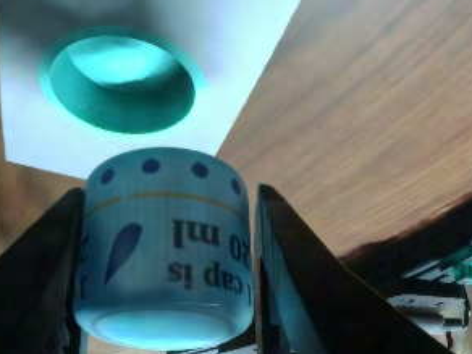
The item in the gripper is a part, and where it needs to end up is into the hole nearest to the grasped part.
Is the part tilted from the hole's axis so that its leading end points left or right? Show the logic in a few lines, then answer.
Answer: Leading end at [165, 194]
30 mm back along its center line: [162, 331]
If it were straight, that would be at [150, 334]
The difference has a component of 10.4 px right
At about 5.6 px/mm, that's 10.4 / 5.6 = 1.9 mm
Its back end leans asin(1.9 / 30) = 4° that way, so its leading end points left
Final answer: Left

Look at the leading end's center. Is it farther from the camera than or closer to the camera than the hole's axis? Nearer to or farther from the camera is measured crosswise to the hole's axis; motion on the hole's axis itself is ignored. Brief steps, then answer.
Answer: Leading end at [165, 194], hole at [121, 90]
Gap along the axis ≈ 29.0 mm
Pushed straight in, it lands at [176, 90]
Its miss has a component of 8.5 px closer to the camera
Scale that way ≈ 2.6 px/mm
Offset = 8.5 / 2.6 = 3.3 mm
Final answer: Closer

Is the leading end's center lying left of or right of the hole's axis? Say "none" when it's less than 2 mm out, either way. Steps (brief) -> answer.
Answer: Leading end at [165, 194], hole at [121, 90]
Gap along the axis ≈ 29.0 mm
Pushed straight in, it lands at [176, 90]
Its miss has a component of 54.5 px right
Scale that way ≈ 4.01 px/mm
Offset = 54.5 / 4.01 = 13.6 mm
Final answer: Right

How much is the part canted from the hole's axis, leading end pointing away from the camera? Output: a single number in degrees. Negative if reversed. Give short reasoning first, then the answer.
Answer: Leading end at [165, 194]
30 mm back along its center line: [162, 331]
If it were straight, that would be at [150, 334]
The difference has a component of 3.6 px closer to the camera
At about 1.19 px/mm, that's 3.6 / 1.19 = 3.0 mm
Its back end leans asin(3.0 / 30) = 6° that way, so its leading end points farther from the camera
Final answer: 6
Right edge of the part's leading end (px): [244, 200]
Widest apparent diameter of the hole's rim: 146 px
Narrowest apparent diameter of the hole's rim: 95 px
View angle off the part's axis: 56°
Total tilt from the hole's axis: 7°
